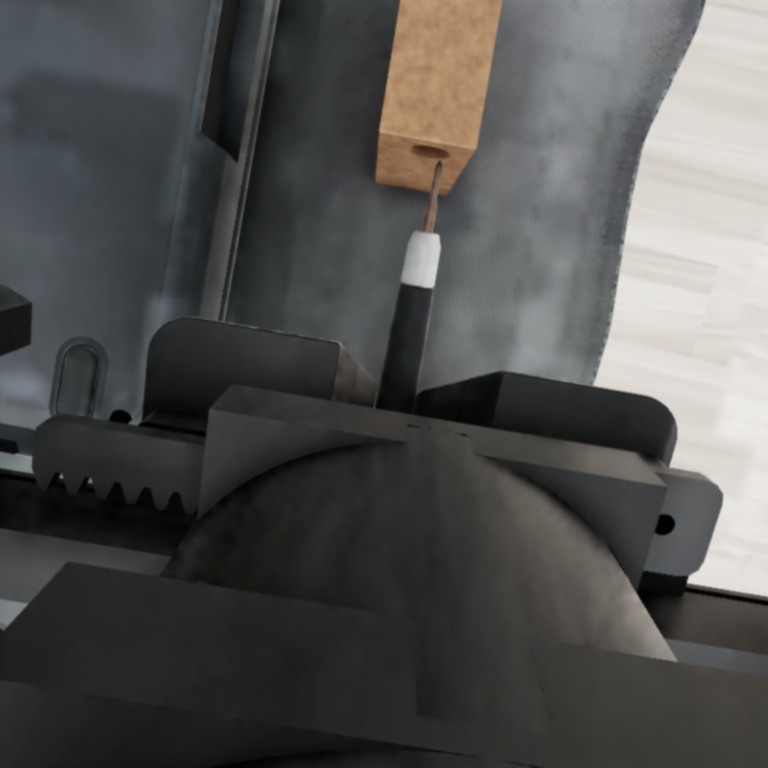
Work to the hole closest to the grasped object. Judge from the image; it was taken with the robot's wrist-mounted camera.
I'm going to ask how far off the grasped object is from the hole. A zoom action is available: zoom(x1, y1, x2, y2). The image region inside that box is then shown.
zoom(330, 120, 520, 310)
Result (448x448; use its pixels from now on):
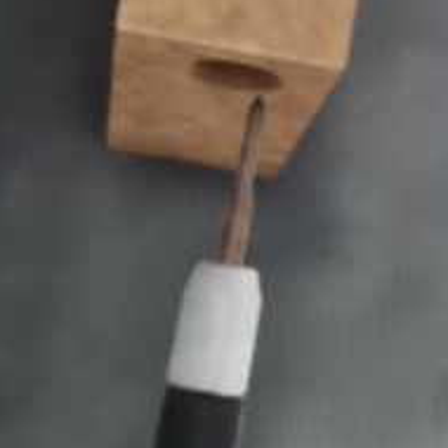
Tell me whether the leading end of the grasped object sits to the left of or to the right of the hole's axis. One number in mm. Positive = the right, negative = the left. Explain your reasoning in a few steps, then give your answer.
Leading end at [260, 88], hole at [233, 75]
Gap along the axis ≈ 0.1 mm
Pushed straight in, it lands at [261, 87]
Its miss has a component of 29.5 px to the right
Scale that way ≈ 10.37 px/mm
Offset = 29.5 / 10.37 = 2.8 mm
So: 2.8
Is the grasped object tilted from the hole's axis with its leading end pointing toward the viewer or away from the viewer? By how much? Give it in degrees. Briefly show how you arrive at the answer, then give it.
If it were straight, the grasped object would be seen about 76° from end-on
It's seen about 86° from end-on
Its rear end leans 86 - 76 = 10° away from the viewer, so its leading end points toward the viewer
So: 10° toward
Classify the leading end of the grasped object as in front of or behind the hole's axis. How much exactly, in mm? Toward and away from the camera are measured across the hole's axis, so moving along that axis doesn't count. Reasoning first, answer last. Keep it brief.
Leading end at [260, 88], hole at [233, 75]
Gap along the axis ≈ 0.1 mm
Pushed straight in, it lands at [261, 87]
Its miss has a component of 6.9 px away from the viewer
Scale that way ≈ 2.73 px/mm
Offset = 6.9 / 2.73 = 2.5 mm
So: 2.5 mm behind
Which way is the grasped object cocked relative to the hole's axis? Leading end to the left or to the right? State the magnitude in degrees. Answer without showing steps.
1° right
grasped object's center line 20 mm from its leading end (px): [222, 295]
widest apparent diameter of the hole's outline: 102 px
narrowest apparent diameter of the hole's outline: 27 px
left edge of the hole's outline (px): [182, 67]
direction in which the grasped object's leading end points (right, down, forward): [0.17, -0.95, -0.25]
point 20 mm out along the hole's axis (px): [197, 284]
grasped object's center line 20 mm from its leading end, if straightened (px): [225, 294]
